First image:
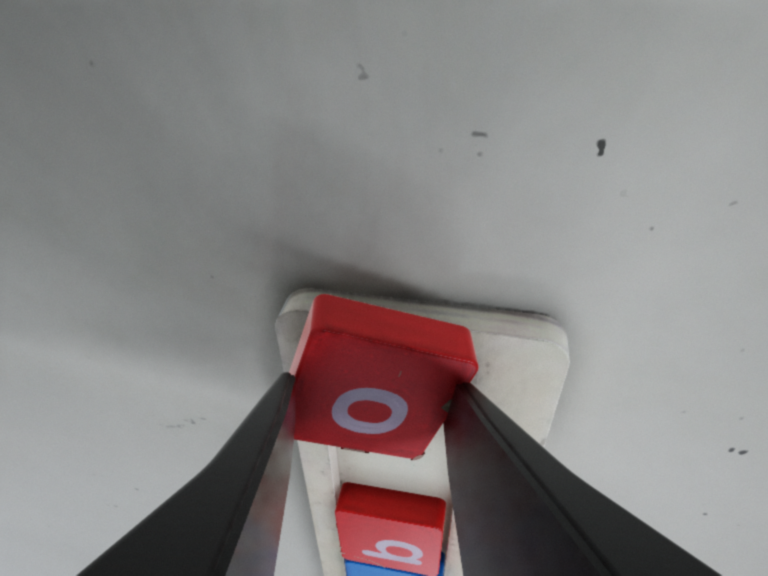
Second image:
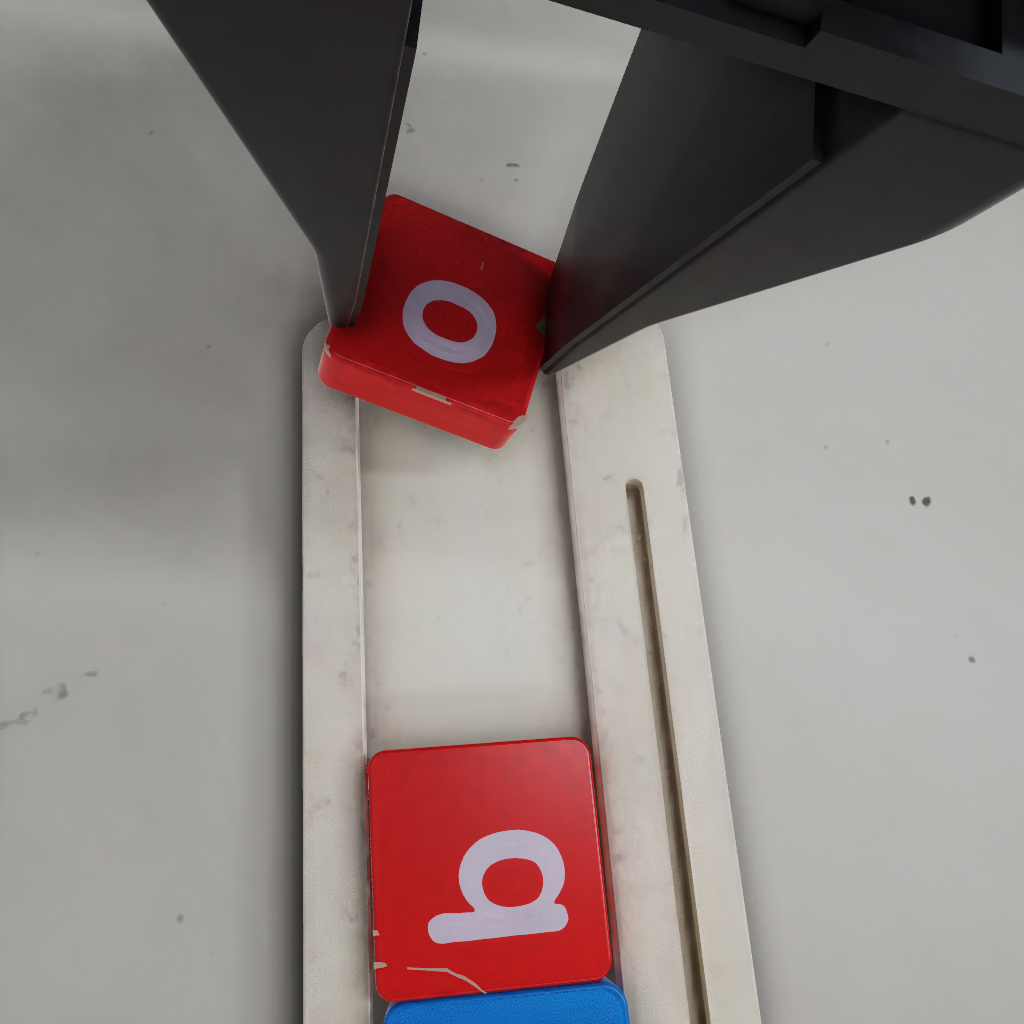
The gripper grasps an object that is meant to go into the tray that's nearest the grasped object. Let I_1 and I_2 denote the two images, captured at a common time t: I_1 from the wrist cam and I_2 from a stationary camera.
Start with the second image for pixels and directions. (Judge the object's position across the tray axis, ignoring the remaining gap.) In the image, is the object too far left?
Yes
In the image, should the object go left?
No
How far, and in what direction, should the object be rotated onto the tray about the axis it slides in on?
20 degrees counterclockwise
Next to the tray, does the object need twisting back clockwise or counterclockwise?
counterclockwise
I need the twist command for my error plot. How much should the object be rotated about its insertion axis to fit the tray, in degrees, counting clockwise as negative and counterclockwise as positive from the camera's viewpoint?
20°
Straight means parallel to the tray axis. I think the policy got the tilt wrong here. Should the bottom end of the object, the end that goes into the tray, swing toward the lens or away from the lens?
away
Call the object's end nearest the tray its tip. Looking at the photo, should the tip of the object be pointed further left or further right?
It should be pointed further right.
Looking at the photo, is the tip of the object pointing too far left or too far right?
It's pointing too far left.
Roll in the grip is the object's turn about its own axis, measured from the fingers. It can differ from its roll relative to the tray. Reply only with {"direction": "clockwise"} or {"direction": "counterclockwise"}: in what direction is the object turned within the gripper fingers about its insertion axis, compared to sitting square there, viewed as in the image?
{"direction": "clockwise"}
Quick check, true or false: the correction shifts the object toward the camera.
True
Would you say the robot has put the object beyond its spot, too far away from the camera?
Yes
